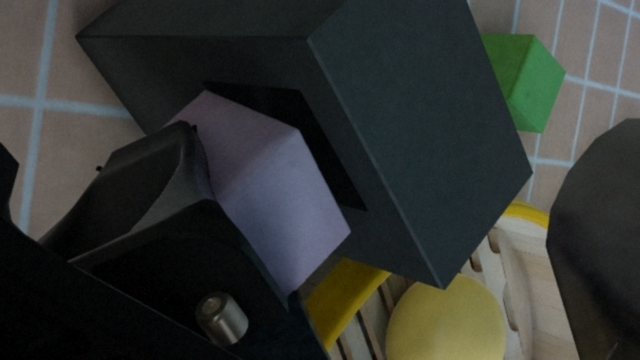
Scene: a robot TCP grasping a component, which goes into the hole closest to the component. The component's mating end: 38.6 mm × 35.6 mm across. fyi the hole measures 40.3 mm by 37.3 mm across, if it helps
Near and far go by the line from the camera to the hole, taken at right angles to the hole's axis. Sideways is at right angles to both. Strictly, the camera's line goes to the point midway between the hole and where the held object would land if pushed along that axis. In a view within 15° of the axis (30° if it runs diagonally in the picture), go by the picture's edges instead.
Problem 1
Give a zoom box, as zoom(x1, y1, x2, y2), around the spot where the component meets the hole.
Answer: zoom(140, 50, 410, 320)
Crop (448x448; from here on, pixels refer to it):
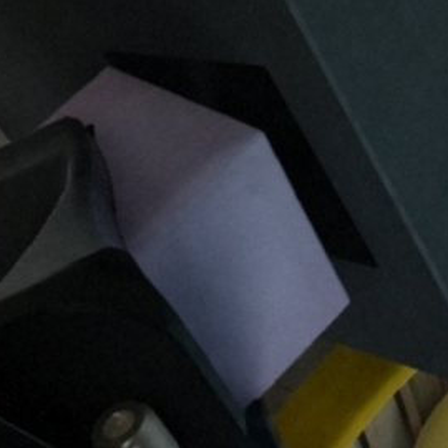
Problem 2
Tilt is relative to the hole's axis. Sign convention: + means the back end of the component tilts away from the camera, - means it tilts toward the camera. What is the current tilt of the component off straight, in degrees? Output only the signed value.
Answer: +4
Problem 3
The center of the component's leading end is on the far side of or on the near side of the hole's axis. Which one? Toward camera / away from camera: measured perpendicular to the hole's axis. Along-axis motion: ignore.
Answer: Far side
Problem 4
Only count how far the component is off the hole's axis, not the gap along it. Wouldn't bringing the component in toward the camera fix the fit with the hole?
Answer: Yes
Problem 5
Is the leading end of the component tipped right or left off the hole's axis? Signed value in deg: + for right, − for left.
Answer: 1
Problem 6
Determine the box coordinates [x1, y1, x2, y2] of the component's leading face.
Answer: [106, 62, 356, 299]
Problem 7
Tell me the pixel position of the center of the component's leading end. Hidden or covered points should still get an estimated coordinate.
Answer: (230, 179)
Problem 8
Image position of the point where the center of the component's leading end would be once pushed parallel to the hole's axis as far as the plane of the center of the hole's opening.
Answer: (239, 170)
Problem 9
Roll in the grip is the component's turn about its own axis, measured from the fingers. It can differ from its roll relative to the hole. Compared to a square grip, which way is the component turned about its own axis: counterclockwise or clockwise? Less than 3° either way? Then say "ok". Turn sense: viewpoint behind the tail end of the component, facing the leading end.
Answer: Clockwise
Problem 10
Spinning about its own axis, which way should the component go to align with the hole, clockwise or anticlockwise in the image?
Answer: It should go anticlockwise.
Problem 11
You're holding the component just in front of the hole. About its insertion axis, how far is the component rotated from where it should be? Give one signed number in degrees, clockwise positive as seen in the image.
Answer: +8°
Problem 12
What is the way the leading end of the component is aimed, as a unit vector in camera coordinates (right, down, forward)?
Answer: [0.66, -0.67, 0.35]
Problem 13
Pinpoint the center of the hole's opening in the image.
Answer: (235, 156)
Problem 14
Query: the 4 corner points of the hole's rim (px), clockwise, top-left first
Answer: (99, 50), (264, 65), (380, 269), (214, 226)
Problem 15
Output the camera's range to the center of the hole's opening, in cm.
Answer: 18.3 cm
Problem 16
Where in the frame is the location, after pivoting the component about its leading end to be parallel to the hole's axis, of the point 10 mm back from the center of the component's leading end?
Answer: (186, 224)
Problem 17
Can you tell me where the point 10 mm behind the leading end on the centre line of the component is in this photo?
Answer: (184, 224)
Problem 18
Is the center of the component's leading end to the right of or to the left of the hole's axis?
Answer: Right
